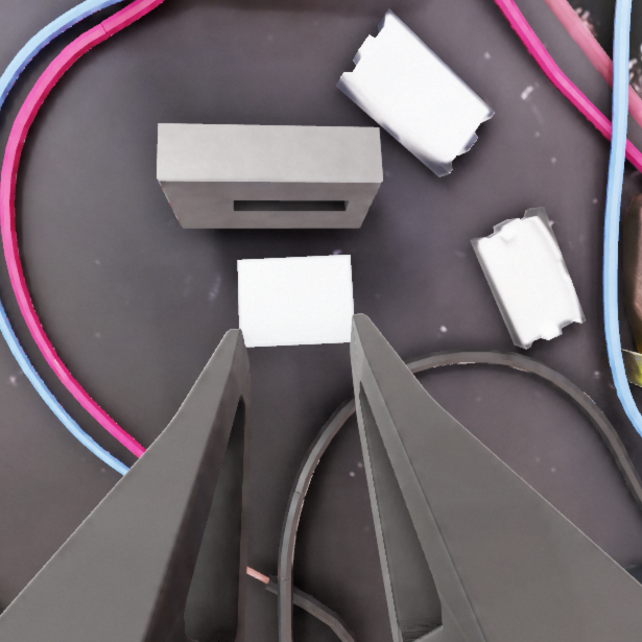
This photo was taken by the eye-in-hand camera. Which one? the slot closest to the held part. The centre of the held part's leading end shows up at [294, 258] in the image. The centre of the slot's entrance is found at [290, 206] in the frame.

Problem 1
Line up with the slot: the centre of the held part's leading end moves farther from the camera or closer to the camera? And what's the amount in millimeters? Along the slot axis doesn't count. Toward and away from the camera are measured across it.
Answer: Farther, 6.8 mm

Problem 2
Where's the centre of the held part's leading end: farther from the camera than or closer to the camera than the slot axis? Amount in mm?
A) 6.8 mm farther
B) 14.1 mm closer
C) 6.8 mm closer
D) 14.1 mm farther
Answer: C

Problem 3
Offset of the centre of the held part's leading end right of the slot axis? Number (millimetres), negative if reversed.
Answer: 0.4

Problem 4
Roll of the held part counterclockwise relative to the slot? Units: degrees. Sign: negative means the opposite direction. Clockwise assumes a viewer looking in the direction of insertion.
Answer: 5

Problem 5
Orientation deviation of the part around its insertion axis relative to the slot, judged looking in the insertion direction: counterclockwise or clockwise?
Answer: counterclockwise

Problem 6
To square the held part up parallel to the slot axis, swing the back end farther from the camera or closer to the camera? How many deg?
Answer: Closer, 2 degrees

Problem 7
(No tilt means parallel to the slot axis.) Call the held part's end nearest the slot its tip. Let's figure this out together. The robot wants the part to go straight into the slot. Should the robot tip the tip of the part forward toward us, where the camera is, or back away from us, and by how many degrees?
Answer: Back away from us, 2 degrees.

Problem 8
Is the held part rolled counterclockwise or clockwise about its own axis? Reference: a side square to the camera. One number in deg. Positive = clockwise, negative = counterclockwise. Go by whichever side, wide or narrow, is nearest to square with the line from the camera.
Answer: -1

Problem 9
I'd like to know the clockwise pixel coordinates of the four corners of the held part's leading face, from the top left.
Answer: [237, 260], [350, 254], [349, 257], [239, 263]

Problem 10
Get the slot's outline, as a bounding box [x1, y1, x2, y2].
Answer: [231, 200, 349, 211]

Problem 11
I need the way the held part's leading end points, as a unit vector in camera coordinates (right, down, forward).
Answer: [-0.05, -0.99, 0.14]

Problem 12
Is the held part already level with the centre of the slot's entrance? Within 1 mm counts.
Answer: No

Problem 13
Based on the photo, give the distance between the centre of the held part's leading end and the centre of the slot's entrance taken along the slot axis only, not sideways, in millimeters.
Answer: 17.5 mm

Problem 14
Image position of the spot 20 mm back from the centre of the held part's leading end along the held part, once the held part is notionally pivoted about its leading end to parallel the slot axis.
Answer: [296, 338]

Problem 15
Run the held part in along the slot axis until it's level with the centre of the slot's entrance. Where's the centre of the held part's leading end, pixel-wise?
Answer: [291, 193]
